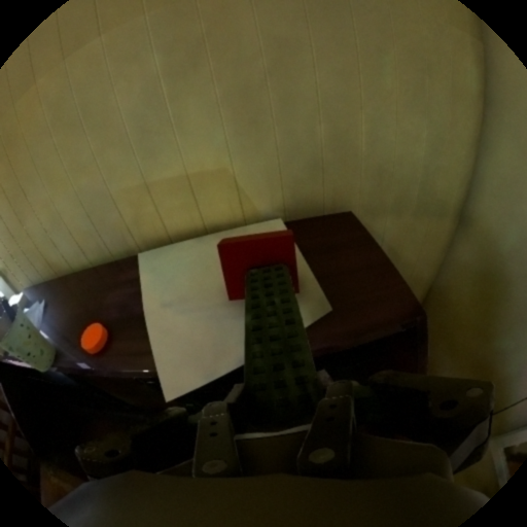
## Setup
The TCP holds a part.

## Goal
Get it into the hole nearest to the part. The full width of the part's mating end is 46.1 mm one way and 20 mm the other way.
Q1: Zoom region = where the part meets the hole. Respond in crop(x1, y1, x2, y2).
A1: crop(170, 200, 390, 420)
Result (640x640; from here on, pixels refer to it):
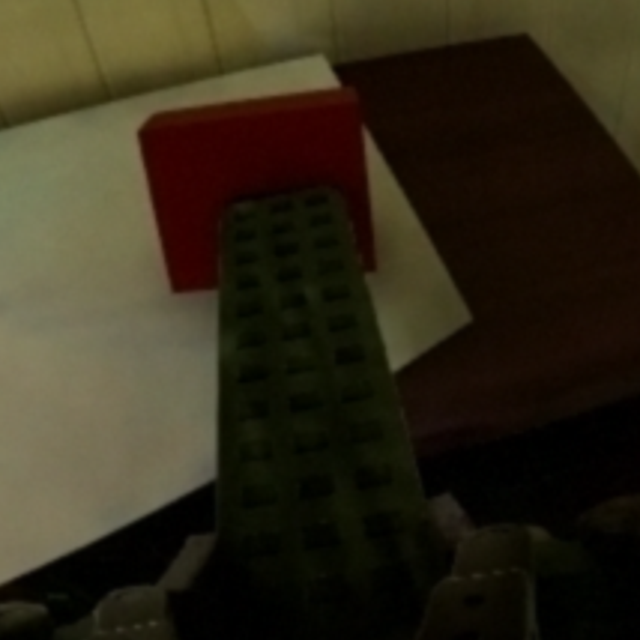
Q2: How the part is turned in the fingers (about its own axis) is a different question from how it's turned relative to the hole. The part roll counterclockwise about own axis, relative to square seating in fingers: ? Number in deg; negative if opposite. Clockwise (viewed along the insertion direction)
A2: -1
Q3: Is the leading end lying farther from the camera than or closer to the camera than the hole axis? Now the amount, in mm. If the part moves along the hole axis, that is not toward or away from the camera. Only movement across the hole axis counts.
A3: Closer, 6 mm
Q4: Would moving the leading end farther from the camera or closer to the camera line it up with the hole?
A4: Farther
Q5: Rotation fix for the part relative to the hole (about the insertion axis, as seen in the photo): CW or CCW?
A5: CW
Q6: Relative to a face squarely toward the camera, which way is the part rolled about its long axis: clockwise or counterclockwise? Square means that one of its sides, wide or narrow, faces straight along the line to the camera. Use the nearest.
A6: Counterclockwise
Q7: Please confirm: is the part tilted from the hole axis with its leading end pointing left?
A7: Yes
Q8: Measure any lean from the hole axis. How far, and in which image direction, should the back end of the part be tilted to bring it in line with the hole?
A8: 6° to the left
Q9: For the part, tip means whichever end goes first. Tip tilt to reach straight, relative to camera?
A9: 11° away from the camera.
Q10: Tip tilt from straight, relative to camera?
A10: 11° toward the camera.
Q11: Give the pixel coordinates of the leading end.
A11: (283, 212)
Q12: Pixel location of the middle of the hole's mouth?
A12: (287, 216)
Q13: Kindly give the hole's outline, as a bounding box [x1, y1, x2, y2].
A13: [223, 182, 350, 248]
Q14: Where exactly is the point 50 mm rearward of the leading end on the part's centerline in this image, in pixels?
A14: (294, 297)
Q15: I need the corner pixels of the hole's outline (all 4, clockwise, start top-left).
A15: (223, 197), (344, 182), (350, 234), (232, 248)
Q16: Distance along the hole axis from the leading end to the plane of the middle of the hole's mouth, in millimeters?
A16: Unclear from this far: roughly 0 to 15 mm. A closer look would settle it.
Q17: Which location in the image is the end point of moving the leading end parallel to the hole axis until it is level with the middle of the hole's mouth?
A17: (284, 201)
